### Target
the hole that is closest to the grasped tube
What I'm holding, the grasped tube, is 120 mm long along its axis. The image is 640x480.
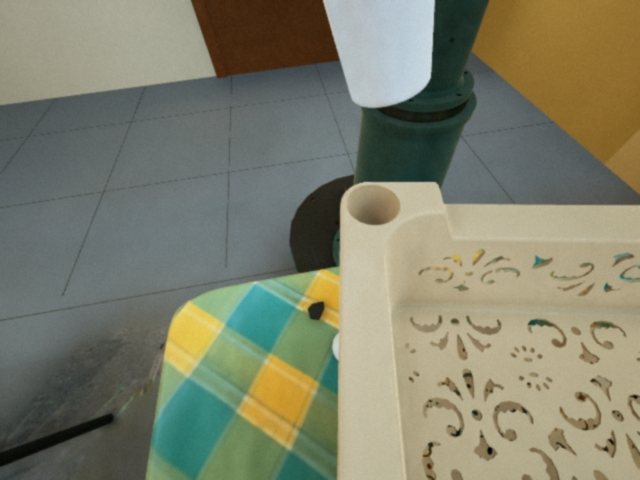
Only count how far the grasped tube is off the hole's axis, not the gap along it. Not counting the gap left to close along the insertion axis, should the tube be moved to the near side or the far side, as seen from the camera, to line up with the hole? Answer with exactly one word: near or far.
far
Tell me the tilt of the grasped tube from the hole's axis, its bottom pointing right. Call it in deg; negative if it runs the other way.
+16
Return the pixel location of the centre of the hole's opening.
[373, 204]
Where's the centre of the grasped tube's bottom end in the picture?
[389, 86]
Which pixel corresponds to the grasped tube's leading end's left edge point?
[351, 94]
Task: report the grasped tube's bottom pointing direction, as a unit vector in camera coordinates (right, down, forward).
[0.31, 0.59, 0.75]
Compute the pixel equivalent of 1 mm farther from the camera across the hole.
2.4
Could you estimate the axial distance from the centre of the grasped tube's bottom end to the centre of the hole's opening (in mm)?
35.6 mm
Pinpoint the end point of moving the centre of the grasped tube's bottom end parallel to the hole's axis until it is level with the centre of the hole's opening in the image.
[370, 207]
